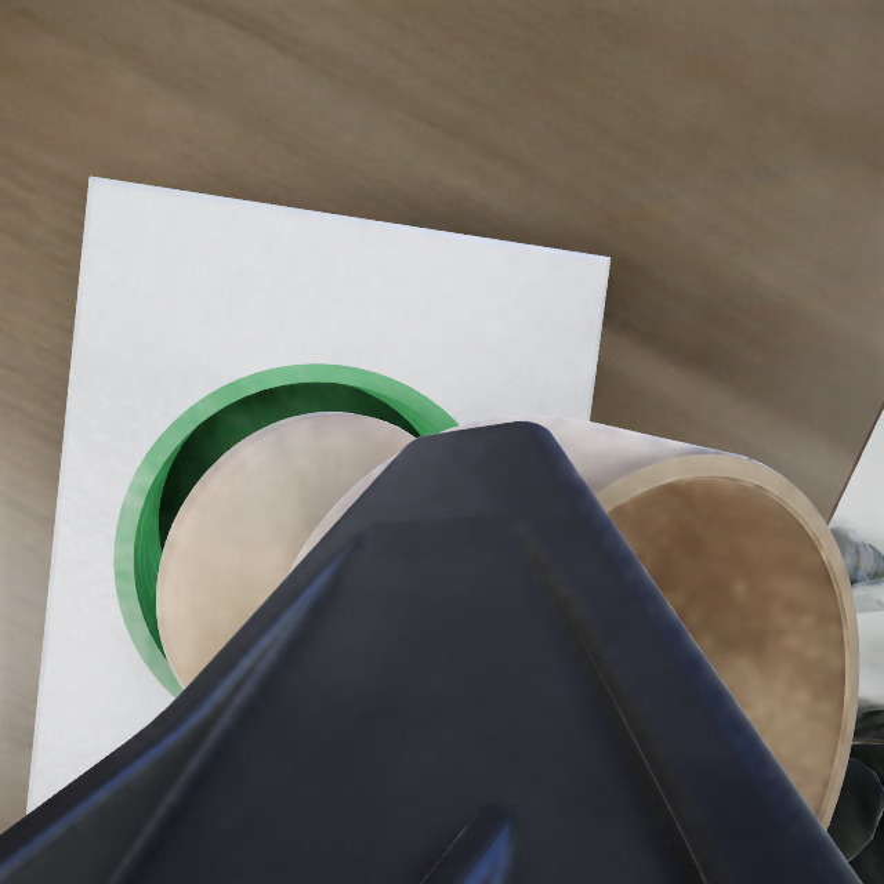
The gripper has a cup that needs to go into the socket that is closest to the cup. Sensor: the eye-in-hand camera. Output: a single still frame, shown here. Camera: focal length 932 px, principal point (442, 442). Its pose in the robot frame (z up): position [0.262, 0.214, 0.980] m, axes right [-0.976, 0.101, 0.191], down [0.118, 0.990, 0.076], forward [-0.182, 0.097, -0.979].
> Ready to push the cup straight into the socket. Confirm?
Not yet. Swing the cup's tail end 23 degrees left and 3 degrees up in the image, pivoting on its leading end. Then slide it straight in.
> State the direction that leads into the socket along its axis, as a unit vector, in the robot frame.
[0.00, 0.00, -1.00]
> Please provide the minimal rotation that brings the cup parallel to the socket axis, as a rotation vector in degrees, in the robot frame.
[6, 23, 0]
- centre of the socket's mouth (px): (319, 558)
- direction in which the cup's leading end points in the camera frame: [-0.56, -0.12, 0.82]
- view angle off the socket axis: 12 degrees
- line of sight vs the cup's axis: 31 degrees
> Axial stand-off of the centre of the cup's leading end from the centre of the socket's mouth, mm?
Unclear when looking along the axis: about 2 to 16 mm. A look from the side would settle it.
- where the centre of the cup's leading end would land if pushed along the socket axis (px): (316, 560)
